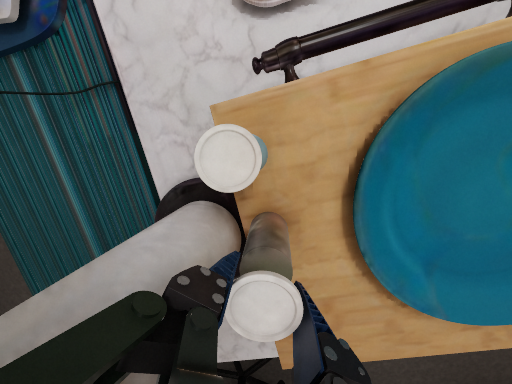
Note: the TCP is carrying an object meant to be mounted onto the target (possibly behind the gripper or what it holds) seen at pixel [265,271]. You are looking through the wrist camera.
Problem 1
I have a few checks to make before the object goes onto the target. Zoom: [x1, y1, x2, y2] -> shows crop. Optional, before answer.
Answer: [190, 190, 370, 370]
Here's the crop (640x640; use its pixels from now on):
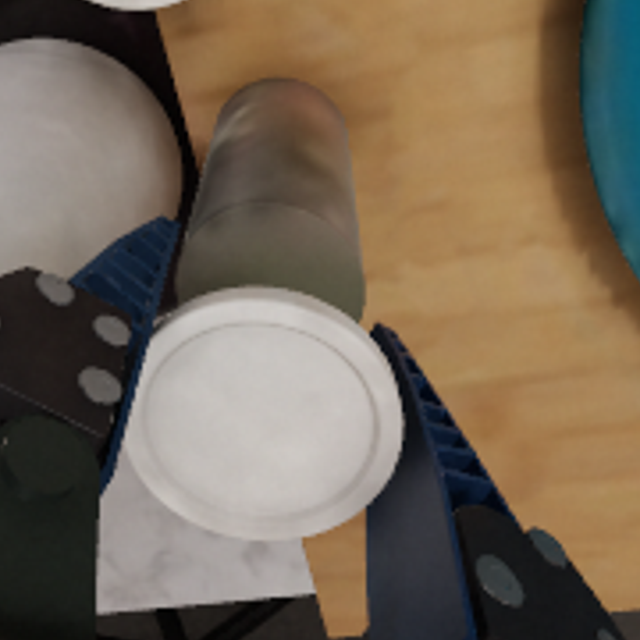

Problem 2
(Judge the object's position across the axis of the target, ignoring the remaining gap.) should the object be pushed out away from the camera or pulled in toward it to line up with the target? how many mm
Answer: pushed out away from the camera, 3.6 mm

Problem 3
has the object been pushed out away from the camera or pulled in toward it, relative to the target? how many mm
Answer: pulled in toward the camera, 3.6 mm

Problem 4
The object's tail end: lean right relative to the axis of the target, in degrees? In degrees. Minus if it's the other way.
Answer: +0.7

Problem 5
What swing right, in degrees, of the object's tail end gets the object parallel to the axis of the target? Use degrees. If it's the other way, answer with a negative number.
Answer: -0.7

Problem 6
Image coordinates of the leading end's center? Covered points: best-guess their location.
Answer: [260, 403]

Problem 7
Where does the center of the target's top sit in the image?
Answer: [269, 291]

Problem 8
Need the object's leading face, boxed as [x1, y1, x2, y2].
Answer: [126, 284, 398, 514]

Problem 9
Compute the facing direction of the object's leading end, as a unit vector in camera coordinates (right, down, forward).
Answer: [0.09, -0.22, 0.97]

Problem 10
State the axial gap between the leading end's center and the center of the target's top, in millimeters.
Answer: 35.0

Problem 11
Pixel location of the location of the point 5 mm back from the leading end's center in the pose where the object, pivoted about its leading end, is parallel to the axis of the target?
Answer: [258, 428]

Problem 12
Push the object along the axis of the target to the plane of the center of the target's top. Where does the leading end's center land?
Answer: [272, 275]

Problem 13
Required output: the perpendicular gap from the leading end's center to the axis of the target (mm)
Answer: 3.6
